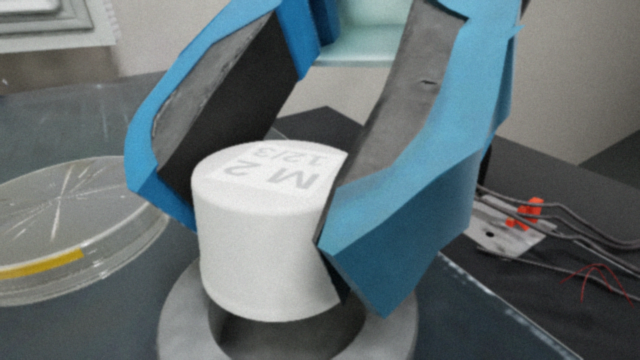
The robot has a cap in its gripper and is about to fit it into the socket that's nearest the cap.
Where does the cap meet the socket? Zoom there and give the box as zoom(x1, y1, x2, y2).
zoom(150, 90, 420, 360)
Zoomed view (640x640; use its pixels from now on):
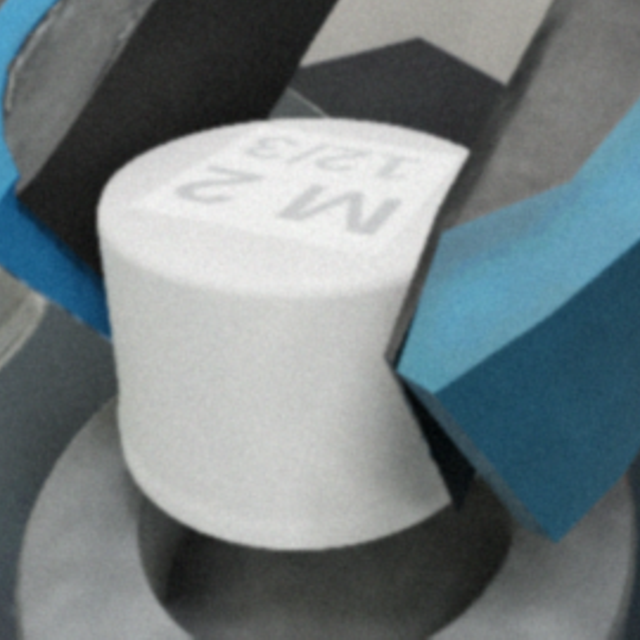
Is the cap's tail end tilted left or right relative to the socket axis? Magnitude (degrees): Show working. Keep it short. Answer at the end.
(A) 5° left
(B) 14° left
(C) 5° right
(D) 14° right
Leading end at (314, 399)
20 mm back along its center line: (311, 243)
If it were straight, that would be at (294, 252)
The difference has a component of 18.0 px right
At about 10.0 px/mm, that's 18.0 / 10.0 = 1.8 mm
Its tail end leans asin(1.8 / 20) = 5° that way, so its leading end points left
Final answer: C
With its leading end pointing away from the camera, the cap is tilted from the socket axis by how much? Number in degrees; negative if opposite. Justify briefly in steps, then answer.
If it were straight, the cap would be seen about 46° from end-on
It's seen about 51° from end-on
Its tail end leans 51 - 46 = 5° away from the camera, so its leading end points towards the camera
Final answer: -5
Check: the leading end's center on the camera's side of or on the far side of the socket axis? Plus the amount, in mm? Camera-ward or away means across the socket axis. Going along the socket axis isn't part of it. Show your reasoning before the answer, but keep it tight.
Leading end at (314, 399), socket at (330, 481)
Gap along the axis ≈ 10.1 mm
Pushed straight in, it lands at (323, 461)
Its miss has a component of 20.7 px away from the camera
Scale that way ≈ 6.66 px/mm
Offset = 20.7 / 6.66 = 3.1 mm
Final answer: Far side, 3.1 mm
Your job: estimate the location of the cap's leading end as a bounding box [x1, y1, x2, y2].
[121, 301, 498, 549]
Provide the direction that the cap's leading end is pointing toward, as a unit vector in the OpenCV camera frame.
[-0.03, 0.90, 0.43]
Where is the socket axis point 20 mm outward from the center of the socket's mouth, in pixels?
(313, 349)
